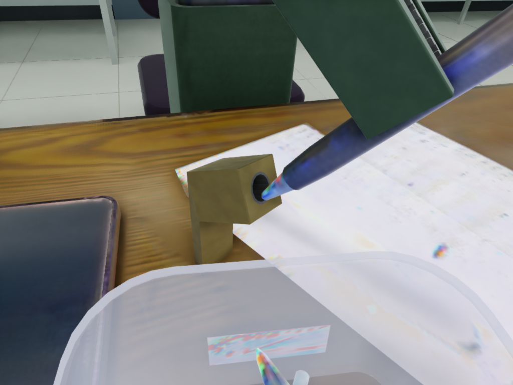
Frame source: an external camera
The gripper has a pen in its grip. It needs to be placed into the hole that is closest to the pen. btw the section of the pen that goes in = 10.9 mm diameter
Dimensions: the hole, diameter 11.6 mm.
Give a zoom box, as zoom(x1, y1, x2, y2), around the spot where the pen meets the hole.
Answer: zoom(230, 150, 340, 260)
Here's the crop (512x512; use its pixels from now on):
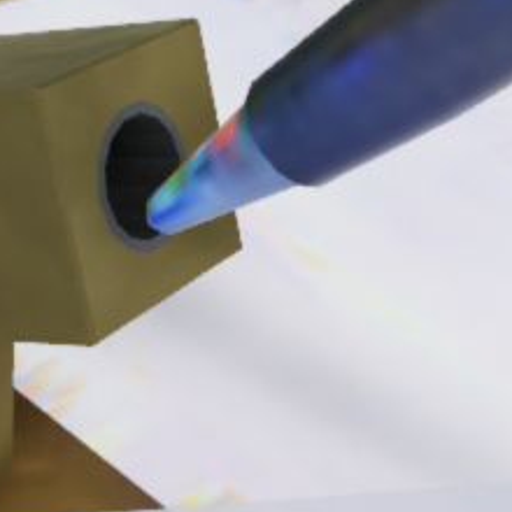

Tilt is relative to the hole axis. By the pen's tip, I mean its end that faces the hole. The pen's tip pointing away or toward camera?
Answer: away

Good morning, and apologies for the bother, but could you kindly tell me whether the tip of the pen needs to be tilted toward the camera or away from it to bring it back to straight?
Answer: Toward

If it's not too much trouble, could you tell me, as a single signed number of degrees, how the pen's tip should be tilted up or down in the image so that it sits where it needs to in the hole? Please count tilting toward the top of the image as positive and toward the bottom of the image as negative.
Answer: +25°

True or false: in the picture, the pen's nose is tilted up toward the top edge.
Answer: False

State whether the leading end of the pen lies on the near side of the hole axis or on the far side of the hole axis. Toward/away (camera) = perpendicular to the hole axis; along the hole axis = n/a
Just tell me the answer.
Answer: Near side

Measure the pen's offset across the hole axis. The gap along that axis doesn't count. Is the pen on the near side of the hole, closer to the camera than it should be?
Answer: Yes

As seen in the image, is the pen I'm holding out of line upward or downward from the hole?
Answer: downward
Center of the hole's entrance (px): (144, 176)
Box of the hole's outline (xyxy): [105, 113, 180, 240]
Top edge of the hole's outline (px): (144, 112)
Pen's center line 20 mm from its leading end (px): (305, 120)
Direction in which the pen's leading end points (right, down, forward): [-0.61, 0.42, 0.67]
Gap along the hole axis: 1.4 mm
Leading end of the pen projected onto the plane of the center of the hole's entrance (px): (138, 222)
